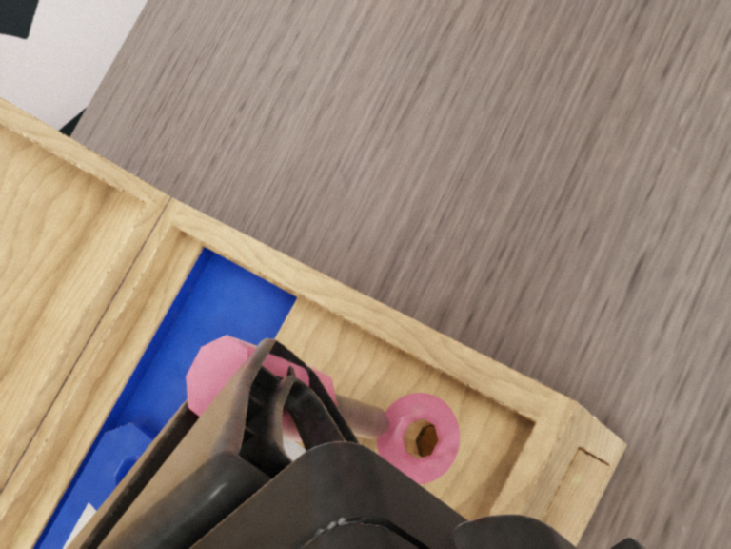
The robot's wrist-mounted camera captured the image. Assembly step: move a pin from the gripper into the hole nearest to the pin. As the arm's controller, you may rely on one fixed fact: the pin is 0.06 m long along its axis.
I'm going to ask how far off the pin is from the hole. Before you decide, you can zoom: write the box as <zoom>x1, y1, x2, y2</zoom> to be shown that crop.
<zoom>300, 370, 470, 540</zoom>
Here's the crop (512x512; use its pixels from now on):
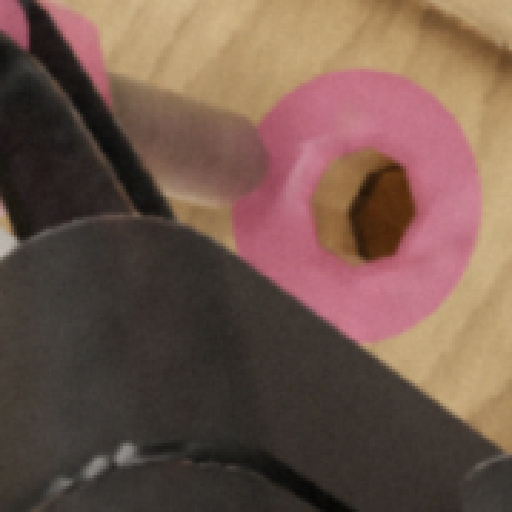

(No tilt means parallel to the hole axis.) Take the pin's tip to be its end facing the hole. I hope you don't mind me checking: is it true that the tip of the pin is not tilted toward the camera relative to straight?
No

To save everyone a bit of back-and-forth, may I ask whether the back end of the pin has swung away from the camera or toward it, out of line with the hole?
Away

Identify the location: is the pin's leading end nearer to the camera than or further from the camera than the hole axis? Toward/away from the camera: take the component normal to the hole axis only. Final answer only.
Further
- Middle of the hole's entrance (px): (352, 203)
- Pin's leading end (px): (243, 164)
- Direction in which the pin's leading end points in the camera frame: [0.51, 0.31, 0.80]
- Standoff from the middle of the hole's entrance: 1 mm
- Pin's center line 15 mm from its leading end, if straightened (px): (159, 137)
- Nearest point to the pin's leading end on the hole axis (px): (345, 201)
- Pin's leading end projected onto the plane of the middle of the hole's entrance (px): (251, 166)
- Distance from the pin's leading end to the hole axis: 10 mm
